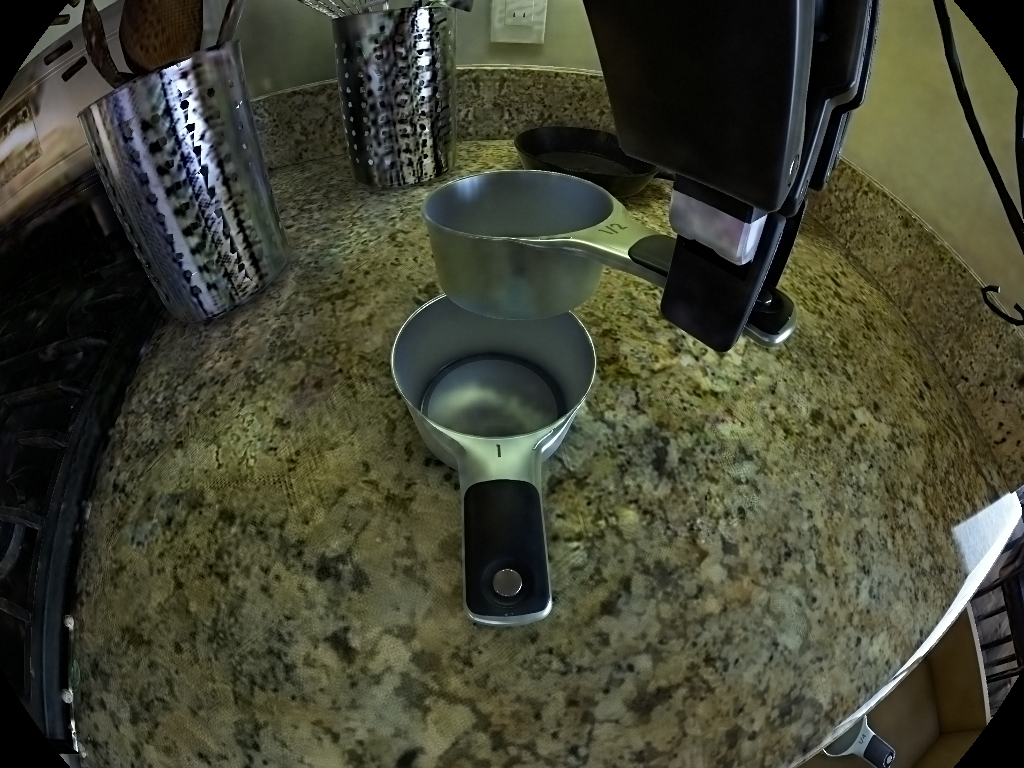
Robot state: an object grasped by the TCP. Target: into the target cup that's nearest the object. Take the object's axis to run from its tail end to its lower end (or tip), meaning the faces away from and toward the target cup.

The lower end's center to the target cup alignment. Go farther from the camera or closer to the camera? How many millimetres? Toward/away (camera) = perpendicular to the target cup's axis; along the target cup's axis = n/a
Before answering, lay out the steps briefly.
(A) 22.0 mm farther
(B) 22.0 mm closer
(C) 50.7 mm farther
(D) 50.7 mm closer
Lower end at [519, 273], target cup at [494, 348]
Gap along the axis ≈ 22.9 mm
Pushed straight in, it lands at [516, 313]
Its miss has a component of 35.7 px farther from the camera
Scale that way ≈ 1.62 px/mm
Offset = 35.7 / 1.62 = 22.0 mm
Final answer: B

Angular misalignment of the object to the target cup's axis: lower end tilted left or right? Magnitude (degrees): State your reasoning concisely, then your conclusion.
Lower end at [519, 273]
30 mm back along its center line: [519, 207]
If it were straight, that would be at [524, 210]
The difference has a component of 5.5 px left
At about 2.69 px/mm, that's 5.5 / 2.69 = 2.0 mm
Its tail end leans asin(2.0 / 30) = 4° that way, so its lower end points right
Final answer: Right, 4°

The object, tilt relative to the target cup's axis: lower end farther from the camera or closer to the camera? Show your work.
If it were straight, the object would be seen about 53° from end-on
It's seen about 59° from end-on
Its tail end leans 59 - 53 = 6° farther from the camera, so its lower end points closer to the camera
Final answer: Closer

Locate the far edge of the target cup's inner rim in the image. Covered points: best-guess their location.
[499, 285]

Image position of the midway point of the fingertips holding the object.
[720, 309]

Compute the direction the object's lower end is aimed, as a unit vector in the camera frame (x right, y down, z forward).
[0.02, 0.68, 0.73]
